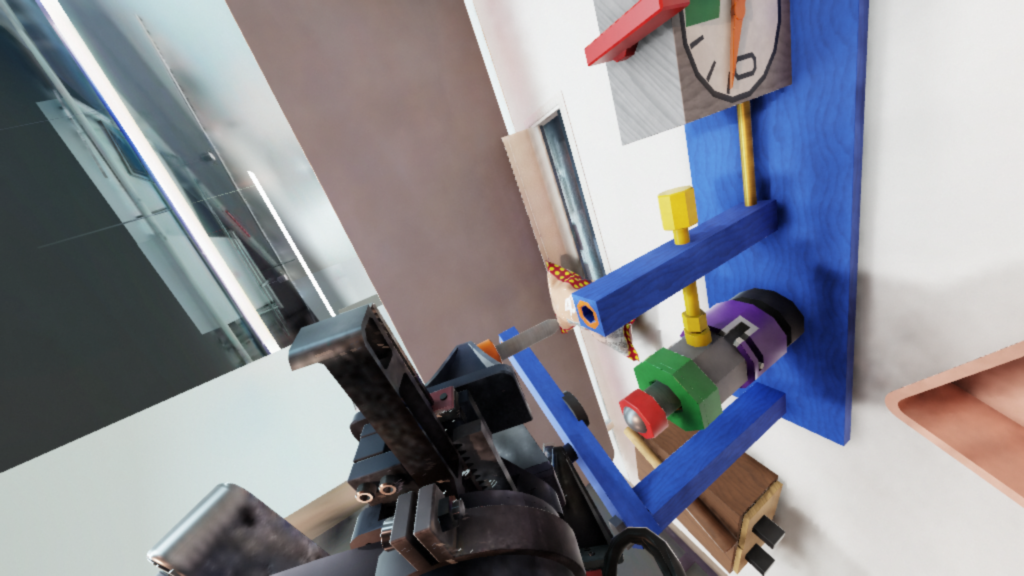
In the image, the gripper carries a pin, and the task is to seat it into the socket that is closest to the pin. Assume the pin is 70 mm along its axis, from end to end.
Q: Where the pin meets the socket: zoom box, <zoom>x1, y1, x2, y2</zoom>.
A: <zoom>510, 260, 620, 370</zoom>
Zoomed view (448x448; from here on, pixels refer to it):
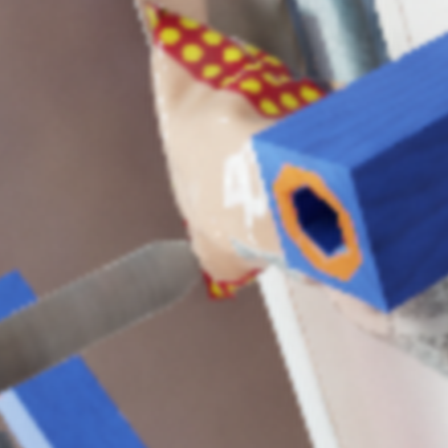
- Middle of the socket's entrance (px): (315, 222)
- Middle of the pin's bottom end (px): (191, 258)
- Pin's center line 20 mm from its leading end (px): (84, 313)
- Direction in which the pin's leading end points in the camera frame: [0.88, -0.40, 0.27]
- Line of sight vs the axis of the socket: 62°
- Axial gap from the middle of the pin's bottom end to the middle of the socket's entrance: 21.1 mm
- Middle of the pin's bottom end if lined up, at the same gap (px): (211, 282)
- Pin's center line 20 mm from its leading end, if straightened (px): (87, 317)
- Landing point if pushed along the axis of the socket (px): (294, 200)

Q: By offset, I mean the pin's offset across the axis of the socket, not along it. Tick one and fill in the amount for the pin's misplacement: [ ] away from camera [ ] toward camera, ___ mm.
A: Away from camera, 2.1 mm

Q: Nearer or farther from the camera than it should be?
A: farther

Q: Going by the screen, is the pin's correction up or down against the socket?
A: The correction is down on the screen.

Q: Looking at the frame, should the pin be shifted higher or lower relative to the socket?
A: Lower
